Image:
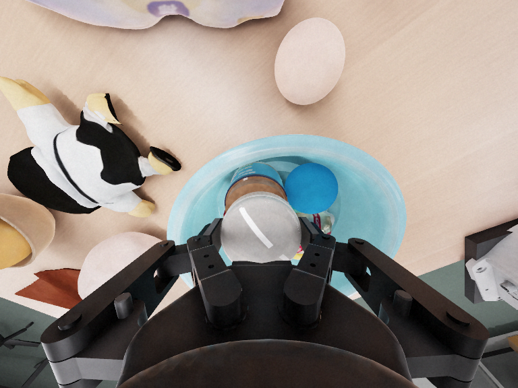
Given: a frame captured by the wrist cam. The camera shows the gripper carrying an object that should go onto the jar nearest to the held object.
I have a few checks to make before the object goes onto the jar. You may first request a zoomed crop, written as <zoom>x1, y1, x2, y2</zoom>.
<zoom>190, 180, 310, 300</zoom>
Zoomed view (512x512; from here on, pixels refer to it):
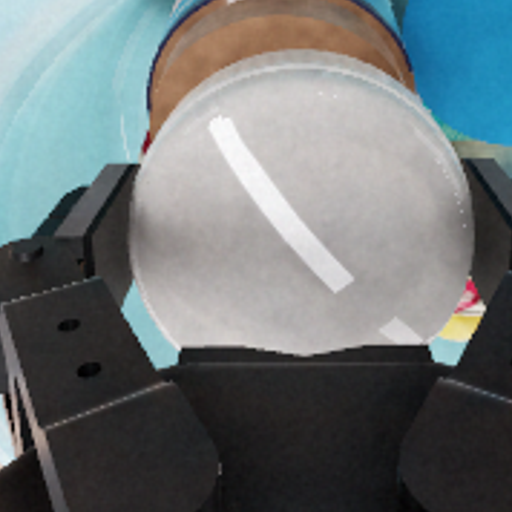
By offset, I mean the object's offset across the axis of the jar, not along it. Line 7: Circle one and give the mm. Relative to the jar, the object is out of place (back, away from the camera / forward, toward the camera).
Back, away from the camera, 9.1 mm
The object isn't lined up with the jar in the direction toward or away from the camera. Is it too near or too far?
Too far
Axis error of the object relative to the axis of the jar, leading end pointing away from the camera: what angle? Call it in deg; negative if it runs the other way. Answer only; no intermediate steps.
15.0
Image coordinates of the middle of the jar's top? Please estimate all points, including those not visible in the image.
[281, 136]
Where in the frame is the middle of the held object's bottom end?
[300, 201]
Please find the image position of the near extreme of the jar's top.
[279, 13]
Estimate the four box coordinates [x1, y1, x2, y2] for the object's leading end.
[145, 48, 455, 339]
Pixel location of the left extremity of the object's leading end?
[144, 203]
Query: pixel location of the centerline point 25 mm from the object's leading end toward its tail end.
[301, 255]
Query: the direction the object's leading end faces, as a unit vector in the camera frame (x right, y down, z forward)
[0.00, -0.21, 0.98]
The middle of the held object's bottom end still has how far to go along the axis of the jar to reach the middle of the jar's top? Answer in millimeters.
12.7 mm
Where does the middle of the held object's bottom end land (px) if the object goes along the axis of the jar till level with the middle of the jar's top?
[299, 167]
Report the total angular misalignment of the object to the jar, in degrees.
15.0°
